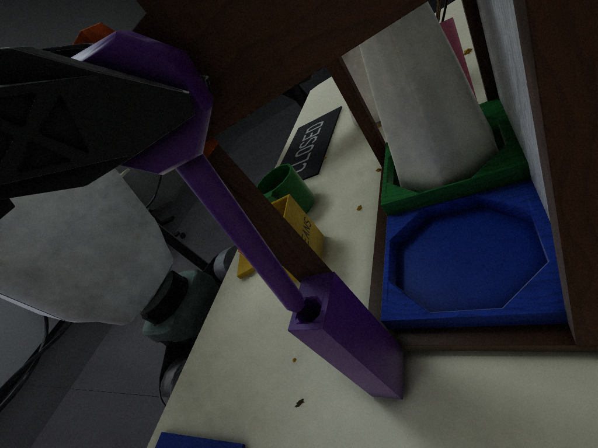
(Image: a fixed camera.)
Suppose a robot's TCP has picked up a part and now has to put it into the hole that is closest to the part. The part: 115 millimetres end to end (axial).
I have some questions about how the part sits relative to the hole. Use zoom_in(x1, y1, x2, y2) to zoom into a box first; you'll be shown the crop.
zoom_in(240, 250, 340, 350)
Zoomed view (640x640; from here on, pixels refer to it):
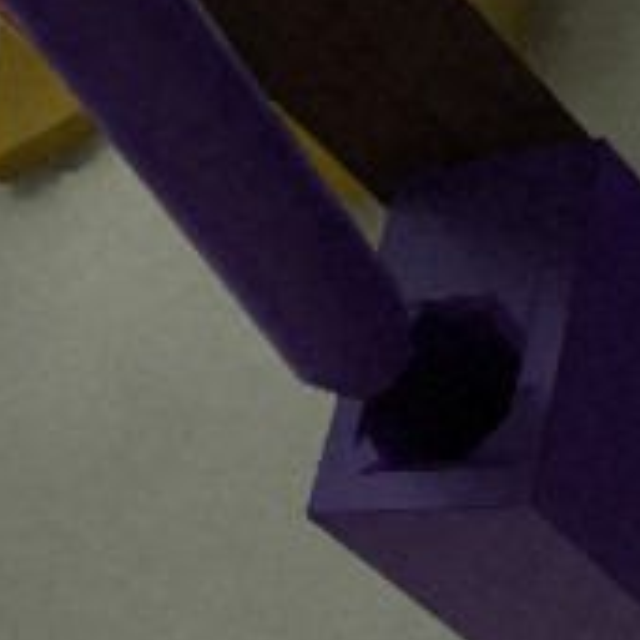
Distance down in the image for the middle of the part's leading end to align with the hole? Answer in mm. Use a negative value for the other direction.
-2.3
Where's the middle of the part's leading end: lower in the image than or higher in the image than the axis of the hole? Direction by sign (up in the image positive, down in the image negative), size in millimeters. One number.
-2.3
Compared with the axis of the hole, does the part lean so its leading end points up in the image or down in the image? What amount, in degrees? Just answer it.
8 deg down
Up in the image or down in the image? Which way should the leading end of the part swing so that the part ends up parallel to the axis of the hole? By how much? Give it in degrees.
8 deg up
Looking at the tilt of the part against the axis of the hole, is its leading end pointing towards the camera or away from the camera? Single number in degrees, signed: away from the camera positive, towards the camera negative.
6
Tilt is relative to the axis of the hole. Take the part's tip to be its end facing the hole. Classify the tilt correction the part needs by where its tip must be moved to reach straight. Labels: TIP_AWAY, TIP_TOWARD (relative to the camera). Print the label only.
TIP_TOWARD
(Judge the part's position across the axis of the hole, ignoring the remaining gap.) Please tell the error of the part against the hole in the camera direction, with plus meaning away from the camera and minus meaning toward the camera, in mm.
+2.5 mm
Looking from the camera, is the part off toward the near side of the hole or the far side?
Far side
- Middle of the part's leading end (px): (368, 358)
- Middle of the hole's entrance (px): (442, 381)
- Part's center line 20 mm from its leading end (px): (245, 192)
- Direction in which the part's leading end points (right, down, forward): [0.41, 0.71, 0.57]
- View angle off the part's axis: 42 deg
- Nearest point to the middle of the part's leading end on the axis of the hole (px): (407, 348)
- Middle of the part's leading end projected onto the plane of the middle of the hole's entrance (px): (404, 390)
